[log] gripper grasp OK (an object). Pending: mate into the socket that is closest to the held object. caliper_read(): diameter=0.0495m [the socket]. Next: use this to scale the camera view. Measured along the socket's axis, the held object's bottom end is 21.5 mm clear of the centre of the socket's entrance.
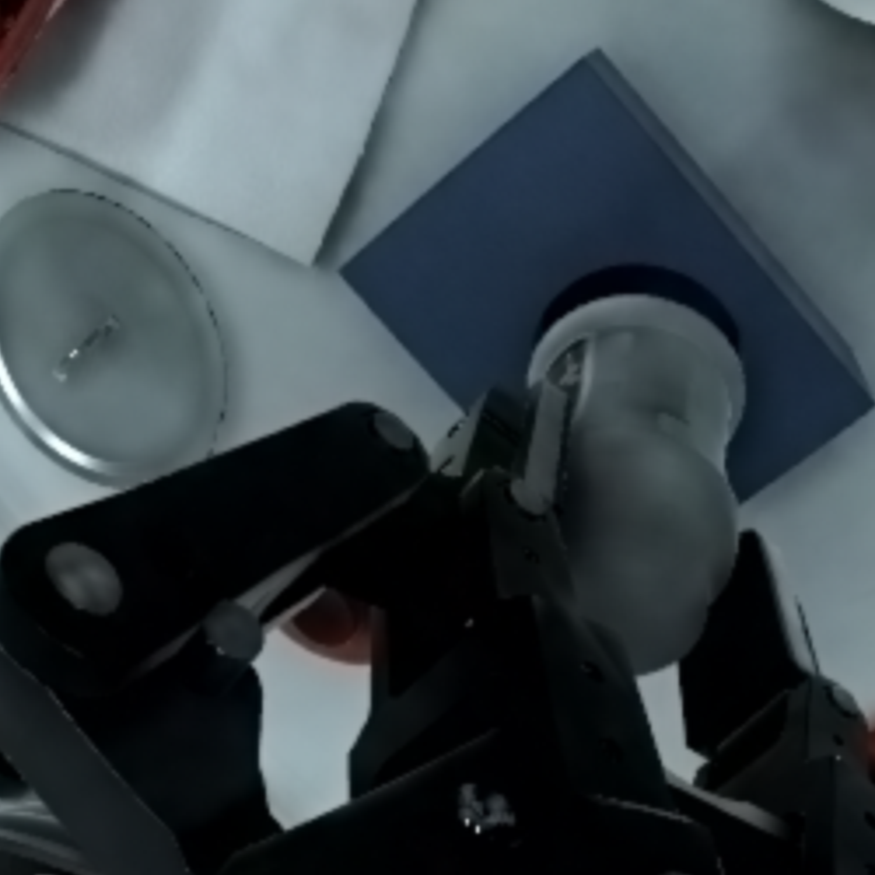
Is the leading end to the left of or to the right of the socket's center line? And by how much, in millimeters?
0.4 mm right
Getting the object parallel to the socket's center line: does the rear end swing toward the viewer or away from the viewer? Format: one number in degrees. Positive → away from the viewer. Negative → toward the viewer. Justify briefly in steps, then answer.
If it were straight, the object would be seen about 24° from end-on
It's seen about 30° from end-on
Its rear end leans 30 - 24 = 6° away from the viewer, so its leading end points toward the viewer
Answer: -6
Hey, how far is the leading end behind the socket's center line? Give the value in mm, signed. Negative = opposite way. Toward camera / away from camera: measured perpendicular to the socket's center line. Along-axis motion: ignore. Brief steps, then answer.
Leading end at (635, 390), socket at (636, 367)
Gap along the axis ≈ 21.5 mm
Pushed straight in, it lands at (640, 353)
Its miss has a component of 14.5 px toward the viewer
Scale that way ≈ 4.03 px/mm
Offset = 14.5 / 4.03 = 3.6 mm
Answer: -3.6
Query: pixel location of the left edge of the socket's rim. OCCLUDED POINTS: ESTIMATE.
(529, 353)
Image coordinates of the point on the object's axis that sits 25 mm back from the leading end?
(628, 457)
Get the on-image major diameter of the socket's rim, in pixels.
216
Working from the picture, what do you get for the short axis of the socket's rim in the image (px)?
197
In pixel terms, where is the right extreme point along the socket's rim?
(744, 379)
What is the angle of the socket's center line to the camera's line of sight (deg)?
22
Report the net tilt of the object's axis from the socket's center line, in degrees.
6
